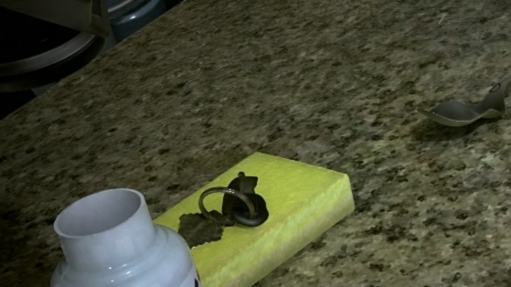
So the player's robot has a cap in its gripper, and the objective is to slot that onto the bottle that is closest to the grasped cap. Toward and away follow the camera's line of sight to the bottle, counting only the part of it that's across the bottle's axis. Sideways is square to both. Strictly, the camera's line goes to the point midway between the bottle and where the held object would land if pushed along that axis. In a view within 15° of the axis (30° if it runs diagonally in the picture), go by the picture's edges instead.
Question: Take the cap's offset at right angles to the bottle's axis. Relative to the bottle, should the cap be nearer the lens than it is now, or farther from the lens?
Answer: Farther
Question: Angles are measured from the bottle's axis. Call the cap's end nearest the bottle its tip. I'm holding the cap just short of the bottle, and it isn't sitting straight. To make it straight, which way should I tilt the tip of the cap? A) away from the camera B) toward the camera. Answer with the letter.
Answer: B
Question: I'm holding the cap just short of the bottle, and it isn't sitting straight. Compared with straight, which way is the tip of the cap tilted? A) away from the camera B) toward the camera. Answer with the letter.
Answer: A
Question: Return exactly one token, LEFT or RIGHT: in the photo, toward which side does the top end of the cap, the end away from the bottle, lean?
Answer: LEFT
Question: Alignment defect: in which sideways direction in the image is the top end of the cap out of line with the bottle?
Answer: Left
